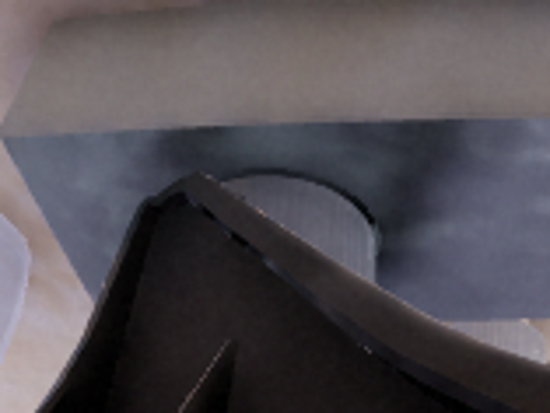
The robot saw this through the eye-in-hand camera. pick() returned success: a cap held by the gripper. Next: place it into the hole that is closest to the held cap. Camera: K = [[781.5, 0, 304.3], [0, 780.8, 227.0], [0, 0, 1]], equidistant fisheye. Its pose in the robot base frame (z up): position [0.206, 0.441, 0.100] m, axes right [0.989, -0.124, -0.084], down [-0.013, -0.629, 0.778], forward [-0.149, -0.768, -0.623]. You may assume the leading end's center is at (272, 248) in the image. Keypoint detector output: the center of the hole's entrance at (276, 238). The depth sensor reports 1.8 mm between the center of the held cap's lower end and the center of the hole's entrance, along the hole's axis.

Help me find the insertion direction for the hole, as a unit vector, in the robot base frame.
[0.00, 0.00, -1.00]
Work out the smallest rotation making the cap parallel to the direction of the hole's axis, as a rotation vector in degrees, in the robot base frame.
[3, -3, 0]
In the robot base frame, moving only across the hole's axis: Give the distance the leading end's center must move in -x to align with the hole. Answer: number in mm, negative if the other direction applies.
-0.4
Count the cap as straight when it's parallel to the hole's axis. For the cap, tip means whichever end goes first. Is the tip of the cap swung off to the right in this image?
No.
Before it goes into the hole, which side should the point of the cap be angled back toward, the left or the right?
It should be angled back toward the right.
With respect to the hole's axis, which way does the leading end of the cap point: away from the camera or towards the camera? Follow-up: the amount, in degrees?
4° away
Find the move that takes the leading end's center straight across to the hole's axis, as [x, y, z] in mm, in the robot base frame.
[0.4, 0.2, 0.0]
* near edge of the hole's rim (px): (286, 169)
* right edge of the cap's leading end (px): (373, 258)
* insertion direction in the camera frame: [0.08, -0.78, 0.62]
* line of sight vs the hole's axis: 53°
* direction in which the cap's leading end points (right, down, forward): [0.03, -0.74, 0.67]
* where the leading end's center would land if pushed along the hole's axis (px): (274, 239)
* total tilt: 4°
